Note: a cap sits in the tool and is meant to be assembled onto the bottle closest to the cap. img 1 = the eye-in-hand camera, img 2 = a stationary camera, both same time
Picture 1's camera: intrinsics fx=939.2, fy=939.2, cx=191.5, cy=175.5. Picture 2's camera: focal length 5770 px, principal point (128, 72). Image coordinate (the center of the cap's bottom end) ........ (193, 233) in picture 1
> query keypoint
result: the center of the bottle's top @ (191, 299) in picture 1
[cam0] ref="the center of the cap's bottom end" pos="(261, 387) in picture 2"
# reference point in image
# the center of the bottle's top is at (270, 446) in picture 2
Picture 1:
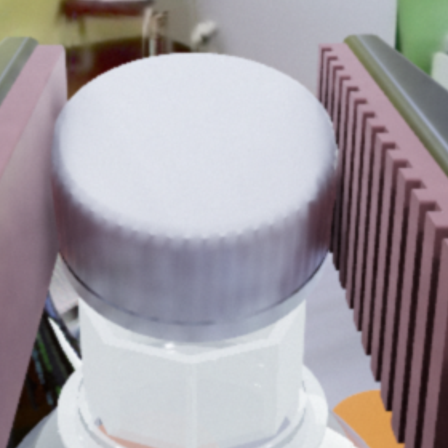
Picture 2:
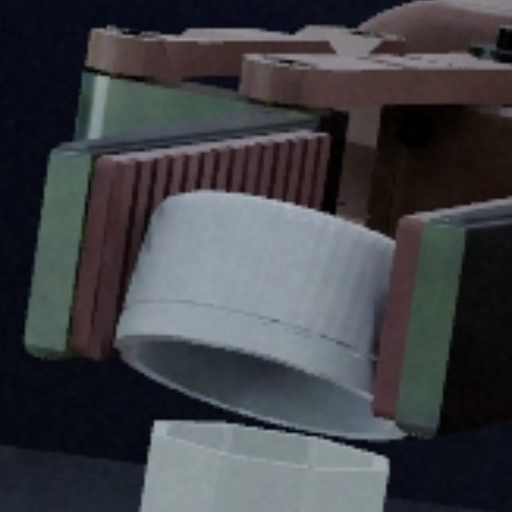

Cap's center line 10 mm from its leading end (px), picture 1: (193, 168)
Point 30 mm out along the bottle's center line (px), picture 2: (317, 143)
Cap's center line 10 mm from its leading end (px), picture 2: (289, 290)
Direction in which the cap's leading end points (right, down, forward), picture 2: [-0.28, 0.93, -0.25]
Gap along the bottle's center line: 0.60 cm
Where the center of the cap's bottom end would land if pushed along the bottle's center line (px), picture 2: (252, 448)
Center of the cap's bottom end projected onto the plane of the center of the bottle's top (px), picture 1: (193, 281)
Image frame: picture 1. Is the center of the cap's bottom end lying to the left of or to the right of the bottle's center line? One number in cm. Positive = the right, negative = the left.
0.02
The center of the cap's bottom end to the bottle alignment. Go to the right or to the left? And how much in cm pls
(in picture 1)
0.02 cm left
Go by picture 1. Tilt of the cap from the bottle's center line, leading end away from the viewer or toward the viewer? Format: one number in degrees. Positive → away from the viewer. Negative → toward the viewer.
20
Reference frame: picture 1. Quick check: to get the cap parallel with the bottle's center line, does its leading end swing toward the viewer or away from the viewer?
Toward
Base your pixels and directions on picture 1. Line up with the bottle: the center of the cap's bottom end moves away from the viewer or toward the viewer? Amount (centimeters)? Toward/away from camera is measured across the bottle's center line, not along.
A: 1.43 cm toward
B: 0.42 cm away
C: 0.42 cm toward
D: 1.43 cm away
C
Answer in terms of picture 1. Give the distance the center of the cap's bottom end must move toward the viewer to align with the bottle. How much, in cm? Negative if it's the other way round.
0.42
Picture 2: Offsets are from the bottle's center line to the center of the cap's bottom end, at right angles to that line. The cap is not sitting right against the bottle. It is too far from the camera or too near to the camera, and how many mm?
Too near to the camera, by 3.9 mm.
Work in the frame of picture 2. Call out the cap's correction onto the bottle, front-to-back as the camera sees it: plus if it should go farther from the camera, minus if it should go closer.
+3.9 mm
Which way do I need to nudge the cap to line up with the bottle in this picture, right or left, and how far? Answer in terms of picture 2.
Right, 1.7 mm
